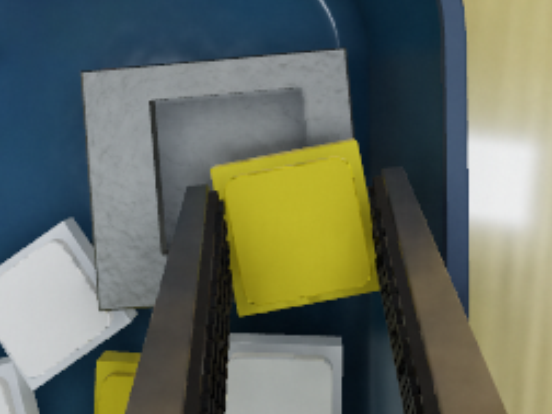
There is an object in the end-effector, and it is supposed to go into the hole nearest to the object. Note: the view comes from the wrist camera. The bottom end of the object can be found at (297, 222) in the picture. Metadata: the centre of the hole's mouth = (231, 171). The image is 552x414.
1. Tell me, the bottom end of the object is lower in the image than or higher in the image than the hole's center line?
Lower
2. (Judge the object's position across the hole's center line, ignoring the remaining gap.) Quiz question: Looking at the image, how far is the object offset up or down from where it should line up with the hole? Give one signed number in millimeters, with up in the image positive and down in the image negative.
-10.2 mm
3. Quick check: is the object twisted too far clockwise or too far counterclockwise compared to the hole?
counterclockwise
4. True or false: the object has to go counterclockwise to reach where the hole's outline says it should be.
False.
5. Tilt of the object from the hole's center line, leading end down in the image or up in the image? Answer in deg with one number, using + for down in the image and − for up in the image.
-0.5
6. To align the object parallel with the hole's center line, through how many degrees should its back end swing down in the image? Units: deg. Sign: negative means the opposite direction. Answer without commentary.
-0.5
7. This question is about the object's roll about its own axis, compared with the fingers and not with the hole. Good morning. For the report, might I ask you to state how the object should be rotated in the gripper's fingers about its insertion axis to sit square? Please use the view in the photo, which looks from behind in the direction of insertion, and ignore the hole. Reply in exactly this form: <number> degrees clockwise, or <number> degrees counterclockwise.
5.7 degrees clockwise
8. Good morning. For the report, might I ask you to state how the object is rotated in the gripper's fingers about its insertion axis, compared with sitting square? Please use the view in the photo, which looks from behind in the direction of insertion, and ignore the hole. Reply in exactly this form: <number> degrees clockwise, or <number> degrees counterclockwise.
5.7 degrees counterclockwise
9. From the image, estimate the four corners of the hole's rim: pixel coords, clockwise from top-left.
(148, 100), (302, 86), (316, 243), (161, 255)
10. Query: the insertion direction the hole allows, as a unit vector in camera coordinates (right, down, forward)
[0.06, 0.05, 1.00]
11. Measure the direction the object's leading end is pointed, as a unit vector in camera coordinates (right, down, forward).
[0.05, 0.04, 1.00]
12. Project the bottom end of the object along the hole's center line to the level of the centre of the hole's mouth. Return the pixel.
(298, 215)
